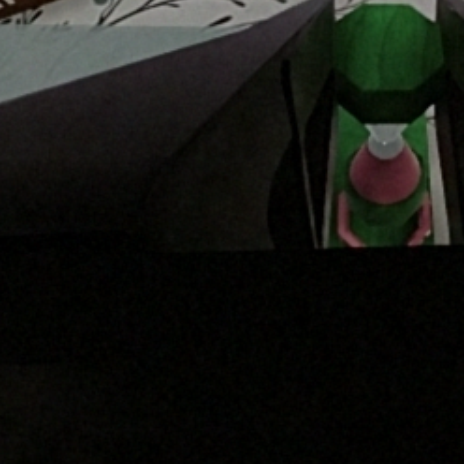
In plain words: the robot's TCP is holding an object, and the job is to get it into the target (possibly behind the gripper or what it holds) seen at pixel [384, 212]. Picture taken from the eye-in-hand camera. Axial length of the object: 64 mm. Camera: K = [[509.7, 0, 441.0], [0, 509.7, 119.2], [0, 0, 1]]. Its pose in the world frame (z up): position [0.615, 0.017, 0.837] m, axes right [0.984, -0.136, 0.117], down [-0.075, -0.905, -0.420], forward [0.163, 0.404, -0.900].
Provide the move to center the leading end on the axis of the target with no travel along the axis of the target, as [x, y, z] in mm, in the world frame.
[0.5, 2.3, 0.0]
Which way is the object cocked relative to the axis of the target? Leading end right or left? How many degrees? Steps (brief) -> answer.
Leading end at (385, 190)
50 mm back along its center line: (386, 87)
If it were straight, that would be at (389, 117)
The difference has a component of 4.6 px left
At about 4.92 px/mm, that's 4.6 / 4.92 = 0.9 mm
Its back end leans asin(0.9 / 50) = 1° that way, so its leading end points right
Final answer: 1° right
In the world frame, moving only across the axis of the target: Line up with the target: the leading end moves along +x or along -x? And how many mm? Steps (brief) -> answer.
Move right ≈ 0.2 mm, along [0.99, -0.14, 0.00]
Move toward the bottom of the picture ≈ -2.3 mm, along [-0.14, -0.99, 0.00]
x: 0.2 × 0.99 + -2.3 × -0.14 = 0.5 mm
Final answer: 0.5 mm +x
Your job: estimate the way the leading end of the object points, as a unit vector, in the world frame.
[0.00, -0.14, -0.99]
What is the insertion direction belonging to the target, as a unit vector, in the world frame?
[0.00, 0.00, -1.00]
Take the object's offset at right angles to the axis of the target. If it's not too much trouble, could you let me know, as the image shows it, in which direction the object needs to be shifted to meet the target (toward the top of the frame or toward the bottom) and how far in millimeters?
Toward the top of the frame, 2.3 mm
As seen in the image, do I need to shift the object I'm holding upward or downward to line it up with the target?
upward
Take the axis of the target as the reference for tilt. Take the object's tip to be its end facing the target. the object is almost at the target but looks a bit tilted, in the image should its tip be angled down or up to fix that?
its tip should be angled up.
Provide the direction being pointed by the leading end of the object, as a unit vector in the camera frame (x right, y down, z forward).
[-0.10, 0.55, 0.83]
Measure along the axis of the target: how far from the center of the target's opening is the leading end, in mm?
Unclear from nearly end-on: probably 23 to 42 mm. A side view would help.
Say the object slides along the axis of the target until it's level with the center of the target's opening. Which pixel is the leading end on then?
(383, 218)
